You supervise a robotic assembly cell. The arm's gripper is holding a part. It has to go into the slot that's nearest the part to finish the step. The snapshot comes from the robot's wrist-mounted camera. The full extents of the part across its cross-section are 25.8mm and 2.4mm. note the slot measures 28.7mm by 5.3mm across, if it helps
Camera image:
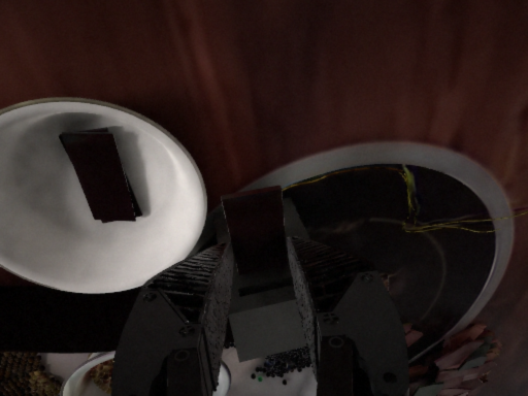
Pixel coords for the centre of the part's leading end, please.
x=263, y=269
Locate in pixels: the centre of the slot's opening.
x=267, y=286
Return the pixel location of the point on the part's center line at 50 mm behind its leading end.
x=252, y=201
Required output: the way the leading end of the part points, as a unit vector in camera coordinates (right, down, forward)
[0.08, 0.71, 0.70]
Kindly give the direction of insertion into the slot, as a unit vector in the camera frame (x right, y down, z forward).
[0.09, 0.81, 0.58]
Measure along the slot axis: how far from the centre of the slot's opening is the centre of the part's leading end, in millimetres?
2.7 mm
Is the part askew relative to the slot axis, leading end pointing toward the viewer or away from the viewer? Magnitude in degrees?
Away, 9 degrees
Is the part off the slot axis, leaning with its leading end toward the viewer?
No
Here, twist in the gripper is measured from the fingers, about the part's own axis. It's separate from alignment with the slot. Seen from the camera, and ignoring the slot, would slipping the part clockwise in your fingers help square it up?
Yes
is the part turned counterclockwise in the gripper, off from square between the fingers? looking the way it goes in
yes
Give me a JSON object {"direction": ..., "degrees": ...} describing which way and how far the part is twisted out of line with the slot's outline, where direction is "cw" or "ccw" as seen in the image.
{"direction": "cw", "degrees": 3}
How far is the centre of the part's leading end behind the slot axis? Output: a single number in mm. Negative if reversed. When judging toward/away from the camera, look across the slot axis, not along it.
9.4
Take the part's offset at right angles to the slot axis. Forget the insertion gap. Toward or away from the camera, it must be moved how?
Toward the camera
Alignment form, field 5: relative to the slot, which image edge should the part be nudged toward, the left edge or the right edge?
Right edge
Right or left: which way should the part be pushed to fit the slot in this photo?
It should be pushed to the right.
